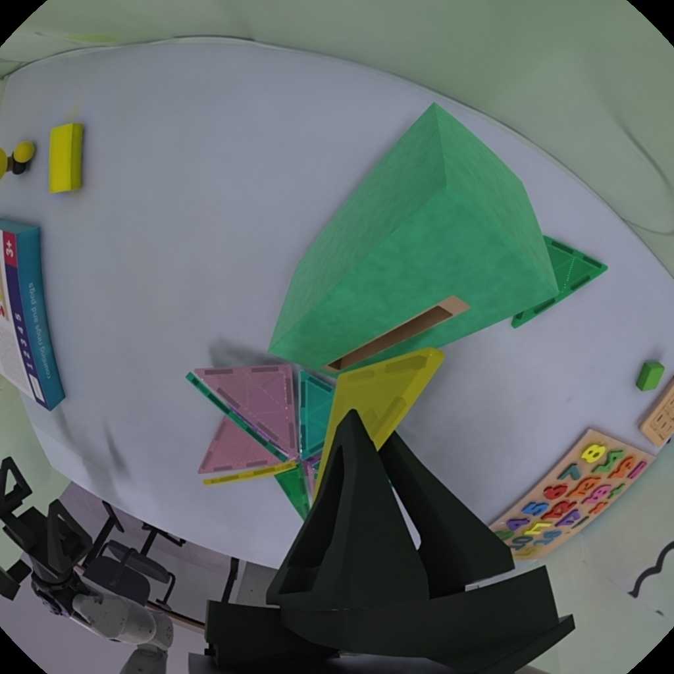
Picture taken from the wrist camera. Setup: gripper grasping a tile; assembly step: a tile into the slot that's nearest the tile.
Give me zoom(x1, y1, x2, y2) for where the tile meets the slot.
zoom(270, 250, 550, 530)
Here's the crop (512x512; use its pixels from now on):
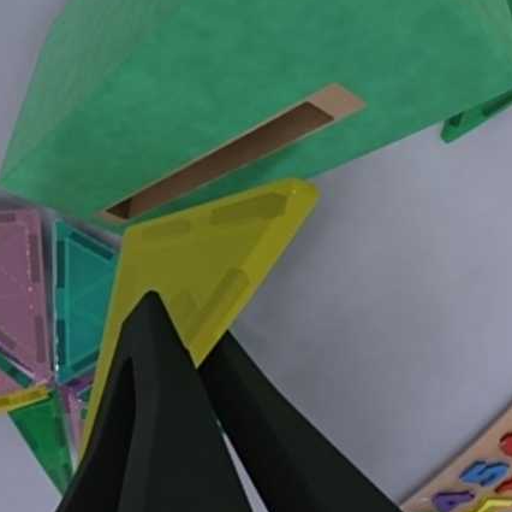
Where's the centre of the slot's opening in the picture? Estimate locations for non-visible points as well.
(195, 175)
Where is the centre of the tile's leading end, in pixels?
(199, 211)
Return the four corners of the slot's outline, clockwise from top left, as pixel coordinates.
(103, 211), (307, 100), (336, 118), (126, 220)
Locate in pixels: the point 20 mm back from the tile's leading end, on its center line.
(182, 304)
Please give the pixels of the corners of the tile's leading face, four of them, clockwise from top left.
(125, 226), (293, 174), (319, 183), (143, 231)
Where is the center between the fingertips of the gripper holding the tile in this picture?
(159, 304)
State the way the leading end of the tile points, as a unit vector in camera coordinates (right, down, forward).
[0.20, -0.93, 0.31]
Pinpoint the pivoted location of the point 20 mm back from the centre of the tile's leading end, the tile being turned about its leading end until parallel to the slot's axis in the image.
(184, 302)
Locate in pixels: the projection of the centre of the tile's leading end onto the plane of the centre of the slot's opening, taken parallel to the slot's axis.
(203, 181)
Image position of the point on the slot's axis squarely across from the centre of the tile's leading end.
(191, 205)
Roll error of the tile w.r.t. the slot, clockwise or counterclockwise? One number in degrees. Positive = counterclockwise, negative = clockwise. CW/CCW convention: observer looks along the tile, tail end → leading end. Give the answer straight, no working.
5
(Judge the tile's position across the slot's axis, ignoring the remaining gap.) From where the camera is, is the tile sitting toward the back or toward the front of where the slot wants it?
back
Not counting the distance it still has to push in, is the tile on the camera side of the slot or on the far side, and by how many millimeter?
On the far side, 2.2 mm.
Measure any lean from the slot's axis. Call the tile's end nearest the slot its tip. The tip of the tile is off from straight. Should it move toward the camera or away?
away
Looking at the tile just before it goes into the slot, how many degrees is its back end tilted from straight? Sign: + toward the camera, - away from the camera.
-9°
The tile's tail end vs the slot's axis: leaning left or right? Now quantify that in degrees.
left, 1°
